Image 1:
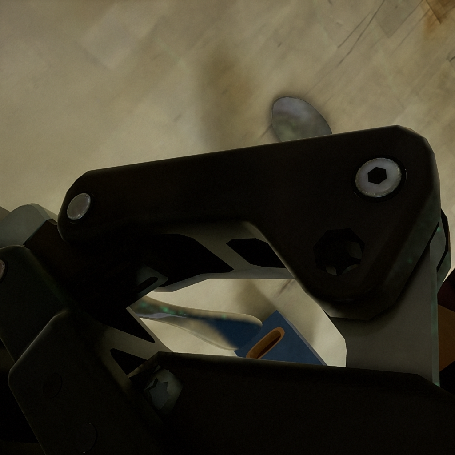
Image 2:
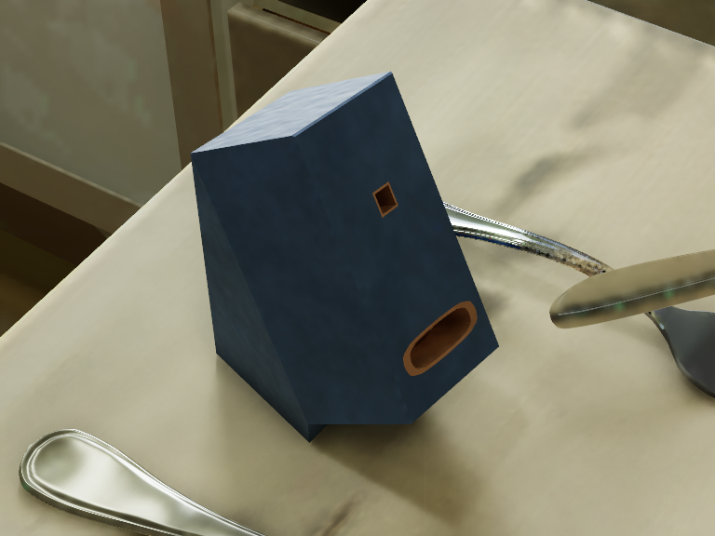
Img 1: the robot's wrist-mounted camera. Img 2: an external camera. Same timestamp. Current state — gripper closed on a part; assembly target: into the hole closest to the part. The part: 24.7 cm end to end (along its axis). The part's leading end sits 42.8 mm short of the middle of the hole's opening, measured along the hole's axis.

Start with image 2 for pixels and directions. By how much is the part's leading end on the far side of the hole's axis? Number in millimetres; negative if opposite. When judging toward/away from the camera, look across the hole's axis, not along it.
-6

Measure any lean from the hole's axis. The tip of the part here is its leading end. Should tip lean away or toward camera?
away

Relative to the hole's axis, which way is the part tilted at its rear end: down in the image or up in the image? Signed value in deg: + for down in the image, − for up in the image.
-7.6

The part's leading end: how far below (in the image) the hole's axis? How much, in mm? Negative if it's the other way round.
-6

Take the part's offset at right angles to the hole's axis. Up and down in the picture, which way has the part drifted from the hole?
Up
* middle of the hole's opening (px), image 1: (265, 345)
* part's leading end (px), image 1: (251, 336)
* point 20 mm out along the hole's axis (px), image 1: (254, 337)
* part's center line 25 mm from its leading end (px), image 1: (233, 331)
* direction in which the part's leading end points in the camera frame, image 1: [0.42, 0.29, 0.86]
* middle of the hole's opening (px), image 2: (441, 337)
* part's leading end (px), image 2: (558, 306)
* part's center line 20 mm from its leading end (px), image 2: (629, 290)
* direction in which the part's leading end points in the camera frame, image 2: [-0.73, 0.20, 0.66]
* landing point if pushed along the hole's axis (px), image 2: (423, 314)
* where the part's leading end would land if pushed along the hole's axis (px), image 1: (275, 351)
